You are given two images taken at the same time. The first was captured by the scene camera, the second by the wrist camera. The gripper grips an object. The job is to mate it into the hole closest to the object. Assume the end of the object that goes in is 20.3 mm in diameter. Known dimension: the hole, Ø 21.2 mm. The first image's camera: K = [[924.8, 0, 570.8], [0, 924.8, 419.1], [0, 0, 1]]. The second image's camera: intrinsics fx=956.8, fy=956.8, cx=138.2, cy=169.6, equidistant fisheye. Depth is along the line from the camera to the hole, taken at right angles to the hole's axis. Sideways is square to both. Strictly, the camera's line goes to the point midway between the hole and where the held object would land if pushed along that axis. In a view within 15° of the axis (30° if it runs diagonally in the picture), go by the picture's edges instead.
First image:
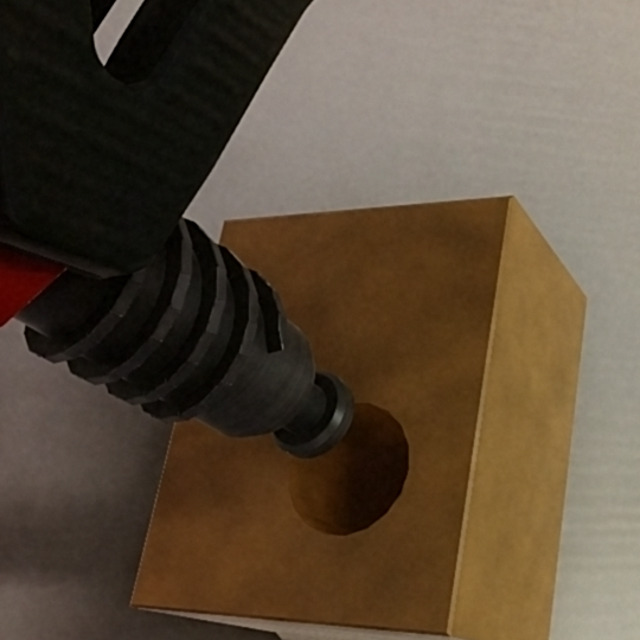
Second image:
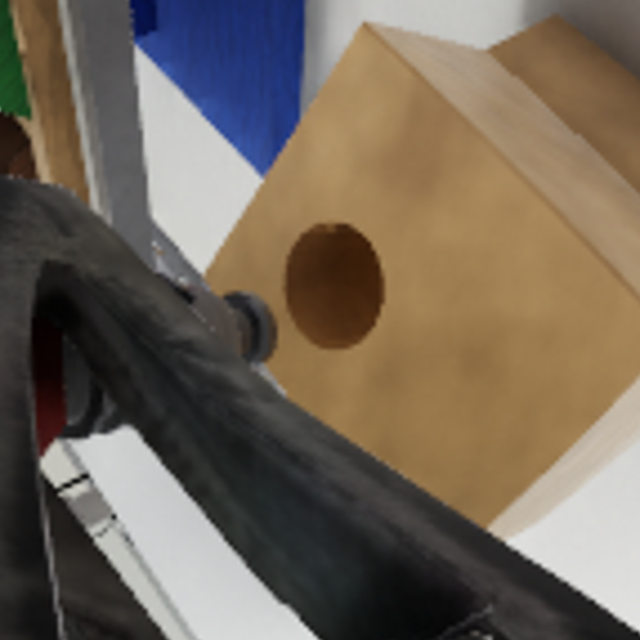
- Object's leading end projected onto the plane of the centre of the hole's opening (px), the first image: (383, 454)
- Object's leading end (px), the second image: (248, 330)
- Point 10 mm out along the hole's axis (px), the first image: (310, 449)
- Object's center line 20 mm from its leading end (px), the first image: (217, 351)
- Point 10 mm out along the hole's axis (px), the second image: (290, 289)
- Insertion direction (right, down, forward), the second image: [0.78, 0.03, 0.63]
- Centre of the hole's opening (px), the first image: (347, 467)
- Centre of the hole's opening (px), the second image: (331, 286)
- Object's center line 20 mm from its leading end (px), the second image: (157, 345)
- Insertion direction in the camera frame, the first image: [0.32, 0.31, 0.89]
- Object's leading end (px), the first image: (320, 419)
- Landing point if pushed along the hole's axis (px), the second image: (320, 320)
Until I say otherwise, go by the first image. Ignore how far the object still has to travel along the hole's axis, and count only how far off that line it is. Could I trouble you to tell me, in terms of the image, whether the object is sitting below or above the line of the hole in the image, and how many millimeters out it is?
Above, 4.3 mm
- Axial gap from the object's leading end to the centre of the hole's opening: 17.0 mm
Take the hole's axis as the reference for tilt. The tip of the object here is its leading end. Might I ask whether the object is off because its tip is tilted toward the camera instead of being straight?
Yes
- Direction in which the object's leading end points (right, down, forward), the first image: [0.37, 0.40, 0.84]
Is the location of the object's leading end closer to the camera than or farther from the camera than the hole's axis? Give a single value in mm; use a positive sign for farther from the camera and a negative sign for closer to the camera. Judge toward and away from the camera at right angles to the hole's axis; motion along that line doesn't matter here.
-4.6
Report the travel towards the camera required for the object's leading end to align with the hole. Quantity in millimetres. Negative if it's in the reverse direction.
-4.6
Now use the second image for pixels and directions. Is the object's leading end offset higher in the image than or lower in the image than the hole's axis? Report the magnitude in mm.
5.4 mm lower
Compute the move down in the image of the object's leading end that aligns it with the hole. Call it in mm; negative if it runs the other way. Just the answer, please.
-5.4
